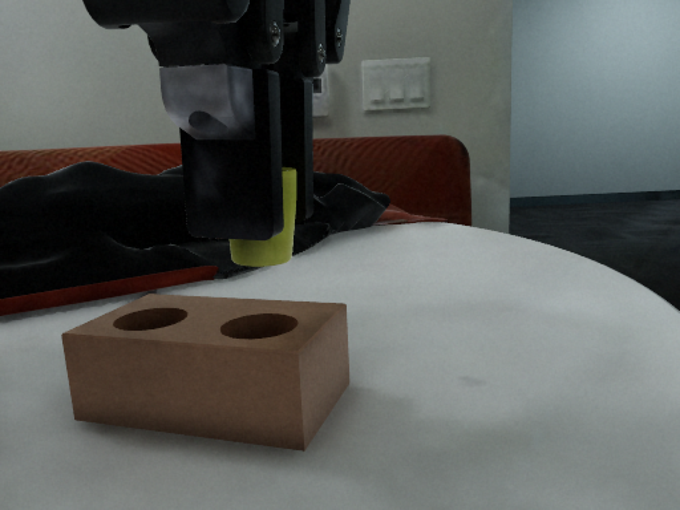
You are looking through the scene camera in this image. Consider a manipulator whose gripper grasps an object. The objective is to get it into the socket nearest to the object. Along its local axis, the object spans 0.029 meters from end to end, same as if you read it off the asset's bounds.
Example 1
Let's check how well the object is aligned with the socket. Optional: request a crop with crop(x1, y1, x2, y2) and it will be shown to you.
crop(180, 210, 360, 390)
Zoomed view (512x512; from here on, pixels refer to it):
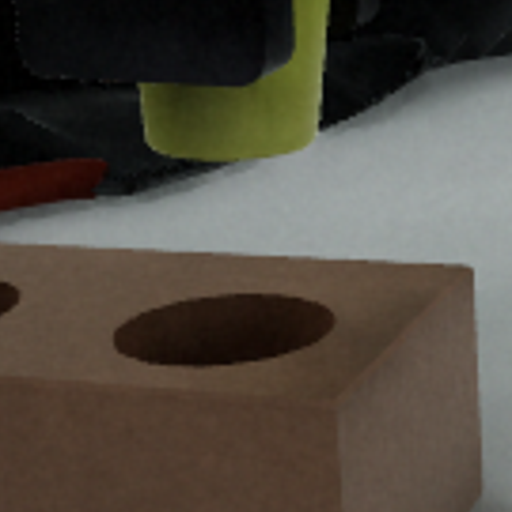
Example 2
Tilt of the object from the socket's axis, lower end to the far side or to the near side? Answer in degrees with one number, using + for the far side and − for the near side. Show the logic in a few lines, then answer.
If it were straight, the object would be seen about 78° from end-on
It's seen about 76° from end-on
Its back end leans 78 - 76 = 2° to the near side, so its lower end points to the far side
So: 2
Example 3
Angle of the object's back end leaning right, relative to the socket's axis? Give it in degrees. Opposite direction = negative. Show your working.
Lower end at [231, 142]
10 mm back along its center line: [229, 36]
If it were straight, that would be at [223, 36]
The difference has a component of 6.2 px right
At about 11.11 px/mm, that's 6.2 / 11.11 = 0.6 mm
Its back end leans asin(0.6 / 10) = 3° that way, so its lower end points left
So: 3
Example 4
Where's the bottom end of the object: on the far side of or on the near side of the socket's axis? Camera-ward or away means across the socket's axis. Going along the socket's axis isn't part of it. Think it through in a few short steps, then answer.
Lower end at [231, 142], socket at [224, 327]
Gap along the axis ≈ 16.4 mm
Pushed straight in, it lands at [244, 310]
Its miss has a component of 15.4 px to the far side
Scale that way ≈ 3.39 px/mm
Offset = 15.4 / 3.39 = 4.5 mm
So: Far side
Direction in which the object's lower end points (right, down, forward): [-0.01, 0.97, 0.23]
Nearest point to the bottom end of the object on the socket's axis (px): [211, 154]
